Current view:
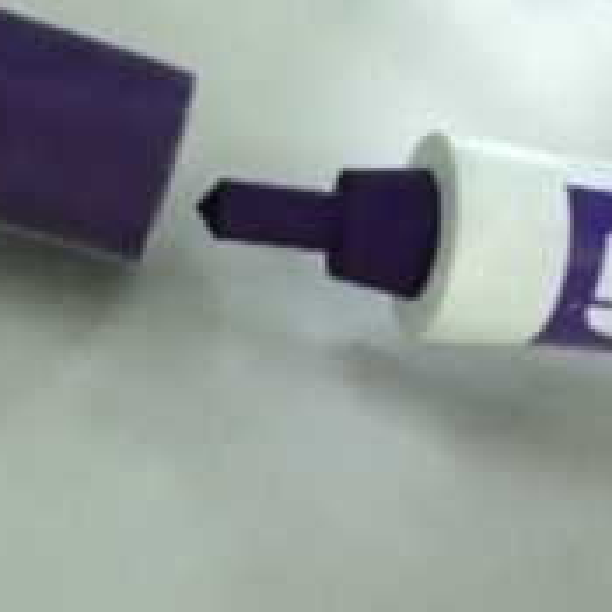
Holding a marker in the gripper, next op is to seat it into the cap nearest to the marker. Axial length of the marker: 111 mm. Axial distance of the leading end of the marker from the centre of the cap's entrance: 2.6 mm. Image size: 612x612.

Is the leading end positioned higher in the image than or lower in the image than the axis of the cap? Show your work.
Leading end at (193, 205), cap at (171, 170)
Gap along the axis ≈ 2.6 mm
Pushed straight in, it lands at (162, 196)
Its miss has a component of 27.3 px toward the bottom of the picture
Scale that way ≈ 12.3 px/mm
Offset = 27.3 / 12.3 = 2.2 mm
Final answer: Lower
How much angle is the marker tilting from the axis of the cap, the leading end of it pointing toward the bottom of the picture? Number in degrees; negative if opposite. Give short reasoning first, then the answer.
Leading end at (193, 205)
30 mm back along its center line: (534, 248)
If it were straight, that would be at (532, 316)
The difference has a component of 65.8 px toward the top of the picture
At about 12.14 px/mm, that's 65.8 / 12.14 = 5.4 mm
Its rear end leans asin(5.4 / 30) = 10° that way, so its leading end points toward the bottom of the picture
Final answer: 10
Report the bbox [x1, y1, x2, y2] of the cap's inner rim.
[151, 105, 190, 234]
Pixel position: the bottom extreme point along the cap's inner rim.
(151, 235)
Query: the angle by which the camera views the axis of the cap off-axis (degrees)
88
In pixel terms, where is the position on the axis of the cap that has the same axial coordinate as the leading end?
(201, 179)
